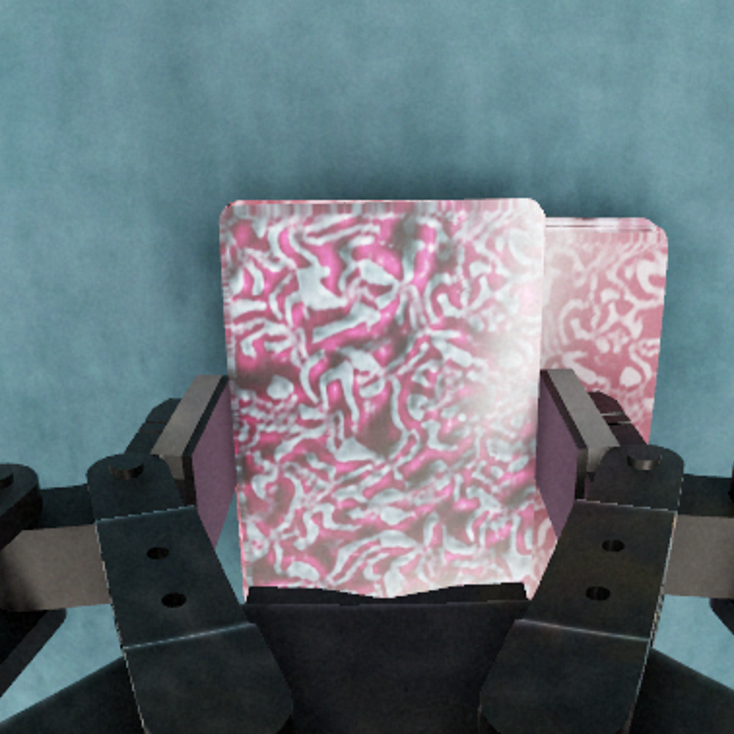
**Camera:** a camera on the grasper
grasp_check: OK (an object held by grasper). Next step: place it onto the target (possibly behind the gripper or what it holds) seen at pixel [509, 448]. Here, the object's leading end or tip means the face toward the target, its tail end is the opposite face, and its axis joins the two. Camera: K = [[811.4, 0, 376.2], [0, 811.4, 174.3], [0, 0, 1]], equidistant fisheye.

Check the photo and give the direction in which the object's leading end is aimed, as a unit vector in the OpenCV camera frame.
[0.01, -0.09, 1.00]
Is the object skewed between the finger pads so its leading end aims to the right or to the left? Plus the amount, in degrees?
Can't tell exactly from this view: somewhere between 18° left and 12° right. I'd look again from closer, or from another side.
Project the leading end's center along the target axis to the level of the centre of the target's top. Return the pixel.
(384, 423)
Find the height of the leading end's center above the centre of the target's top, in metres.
0.0052 m
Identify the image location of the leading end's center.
(384, 434)
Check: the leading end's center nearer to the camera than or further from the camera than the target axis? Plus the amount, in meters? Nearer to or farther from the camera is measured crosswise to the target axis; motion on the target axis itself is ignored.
Nearer, 0.0100 m
